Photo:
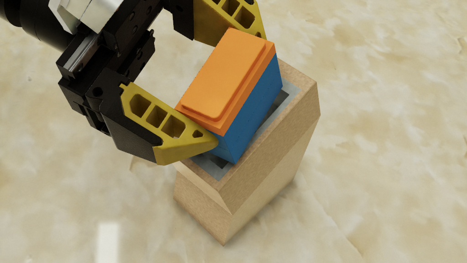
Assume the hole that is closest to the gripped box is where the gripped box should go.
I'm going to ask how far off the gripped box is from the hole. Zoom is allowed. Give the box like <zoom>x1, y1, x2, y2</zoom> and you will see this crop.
<zoom>100, 10, 320, 230</zoom>
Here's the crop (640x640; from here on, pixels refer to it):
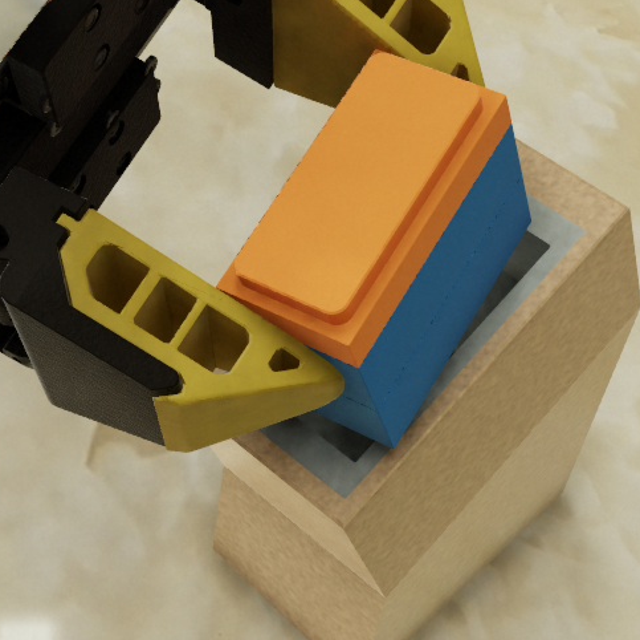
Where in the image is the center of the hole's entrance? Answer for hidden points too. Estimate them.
[396, 310]
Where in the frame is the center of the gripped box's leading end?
[404, 306]
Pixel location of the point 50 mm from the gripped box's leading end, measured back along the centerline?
[360, 183]
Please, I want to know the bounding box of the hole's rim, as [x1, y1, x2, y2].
[242, 170, 551, 463]
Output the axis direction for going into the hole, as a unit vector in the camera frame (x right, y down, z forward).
[0.20, 0.46, 0.87]
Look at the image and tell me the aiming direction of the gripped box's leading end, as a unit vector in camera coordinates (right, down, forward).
[0.19, 0.46, 0.87]
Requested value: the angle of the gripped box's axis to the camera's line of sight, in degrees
31°
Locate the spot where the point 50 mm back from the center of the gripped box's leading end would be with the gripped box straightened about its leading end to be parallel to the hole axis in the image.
[358, 186]
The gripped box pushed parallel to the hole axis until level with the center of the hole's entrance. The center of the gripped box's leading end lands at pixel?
[408, 315]
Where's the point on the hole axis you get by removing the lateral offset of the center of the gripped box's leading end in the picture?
[393, 301]
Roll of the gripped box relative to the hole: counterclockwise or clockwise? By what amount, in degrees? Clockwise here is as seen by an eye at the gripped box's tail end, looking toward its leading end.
Counterclockwise, 12°
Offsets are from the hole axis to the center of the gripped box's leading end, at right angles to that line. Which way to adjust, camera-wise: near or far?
Far.
